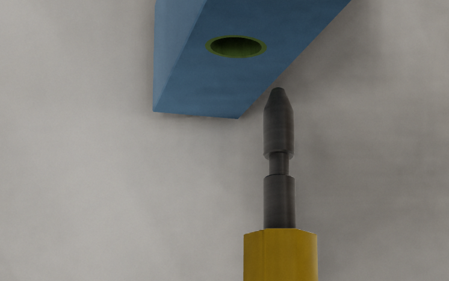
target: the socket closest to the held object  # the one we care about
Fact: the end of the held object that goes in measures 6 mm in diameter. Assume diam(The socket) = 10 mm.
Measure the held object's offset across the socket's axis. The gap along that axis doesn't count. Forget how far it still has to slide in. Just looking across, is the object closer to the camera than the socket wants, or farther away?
closer

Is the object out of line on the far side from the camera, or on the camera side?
On the camera side, 1 mm.

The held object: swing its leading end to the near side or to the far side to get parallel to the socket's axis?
Near side

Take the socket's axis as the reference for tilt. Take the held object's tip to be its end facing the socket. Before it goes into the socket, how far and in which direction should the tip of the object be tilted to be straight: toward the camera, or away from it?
9° toward the camera

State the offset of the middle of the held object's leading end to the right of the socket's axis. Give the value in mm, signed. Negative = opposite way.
8
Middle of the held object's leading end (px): (278, 89)
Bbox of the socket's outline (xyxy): [210, 37, 261, 56]
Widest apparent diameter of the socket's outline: 51 px
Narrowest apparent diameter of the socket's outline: 19 px
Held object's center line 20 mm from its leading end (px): (279, 187)
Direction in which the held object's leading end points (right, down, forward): [-0.02, -0.96, 0.27]

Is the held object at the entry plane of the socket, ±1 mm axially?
No
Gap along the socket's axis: 9 mm
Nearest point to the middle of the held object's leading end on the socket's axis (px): (235, 90)
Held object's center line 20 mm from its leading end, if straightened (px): (278, 191)
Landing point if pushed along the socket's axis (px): (278, 46)
